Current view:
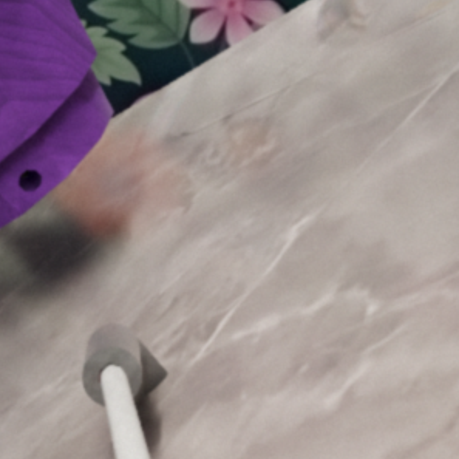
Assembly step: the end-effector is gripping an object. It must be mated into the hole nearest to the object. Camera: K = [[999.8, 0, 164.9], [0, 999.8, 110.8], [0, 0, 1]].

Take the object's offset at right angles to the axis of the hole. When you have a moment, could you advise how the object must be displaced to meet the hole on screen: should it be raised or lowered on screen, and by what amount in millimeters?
Lowered, 3 mm
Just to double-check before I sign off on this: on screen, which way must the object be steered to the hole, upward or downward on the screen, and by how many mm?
Downward, 3 mm
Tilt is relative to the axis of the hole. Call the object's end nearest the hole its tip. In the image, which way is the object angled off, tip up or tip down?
Tip up
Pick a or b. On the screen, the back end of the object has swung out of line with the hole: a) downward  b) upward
a
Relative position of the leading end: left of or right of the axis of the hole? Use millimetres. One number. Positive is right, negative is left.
0
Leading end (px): [110, 368]
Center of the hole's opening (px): [112, 377]
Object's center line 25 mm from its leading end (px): [118, 401]
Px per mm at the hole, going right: 4.0
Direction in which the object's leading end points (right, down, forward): [-0.13, -0.04, 0.99]
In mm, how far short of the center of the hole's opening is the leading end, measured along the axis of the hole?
Hard to tell when looking along the axis: about 0 to 21 mm. A side view would help.
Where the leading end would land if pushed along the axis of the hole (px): [110, 366]
